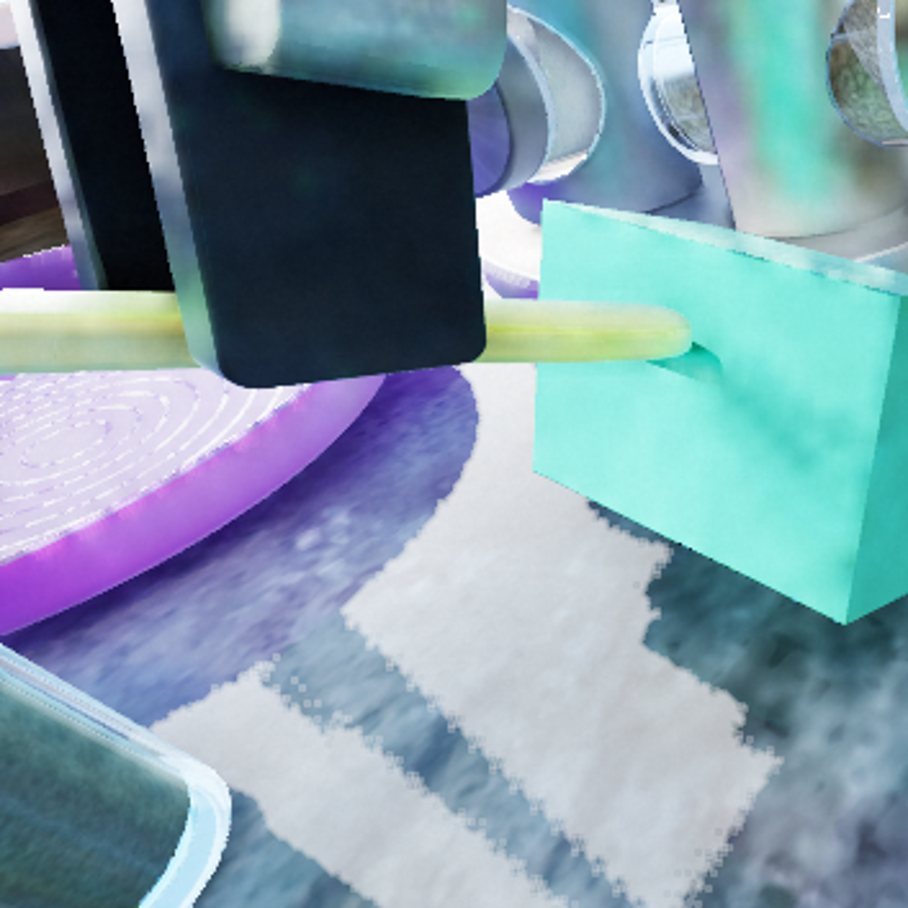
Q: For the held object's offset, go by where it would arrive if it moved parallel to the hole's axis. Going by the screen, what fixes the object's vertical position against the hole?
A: Bring it lower

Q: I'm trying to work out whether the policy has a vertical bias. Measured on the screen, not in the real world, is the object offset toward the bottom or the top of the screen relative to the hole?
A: Top

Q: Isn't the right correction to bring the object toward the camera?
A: No

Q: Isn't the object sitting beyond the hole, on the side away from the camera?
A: No

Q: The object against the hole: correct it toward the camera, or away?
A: away

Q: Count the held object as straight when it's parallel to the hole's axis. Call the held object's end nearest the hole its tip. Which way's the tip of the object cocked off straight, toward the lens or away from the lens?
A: Away

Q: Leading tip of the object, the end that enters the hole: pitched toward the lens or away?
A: Away

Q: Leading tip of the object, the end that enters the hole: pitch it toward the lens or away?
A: Toward the lens
